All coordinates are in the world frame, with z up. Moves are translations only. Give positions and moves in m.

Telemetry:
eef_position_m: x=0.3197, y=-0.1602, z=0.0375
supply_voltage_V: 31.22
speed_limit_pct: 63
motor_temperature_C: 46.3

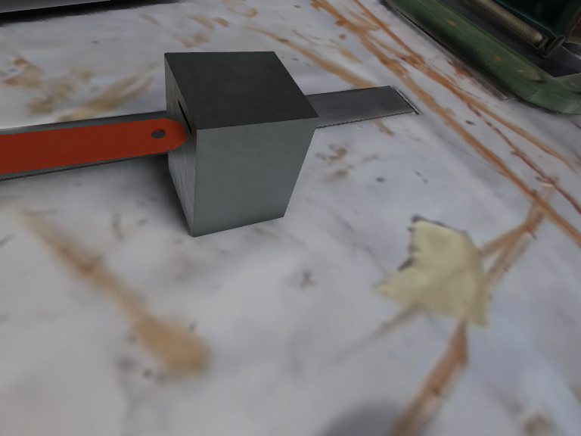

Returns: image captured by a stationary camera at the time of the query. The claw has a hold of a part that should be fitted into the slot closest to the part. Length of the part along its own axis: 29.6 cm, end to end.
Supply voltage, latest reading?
31.22 V
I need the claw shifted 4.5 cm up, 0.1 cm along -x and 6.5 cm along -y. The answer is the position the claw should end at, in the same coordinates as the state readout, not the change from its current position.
x=0.3187, y=-0.2252, z=0.0825
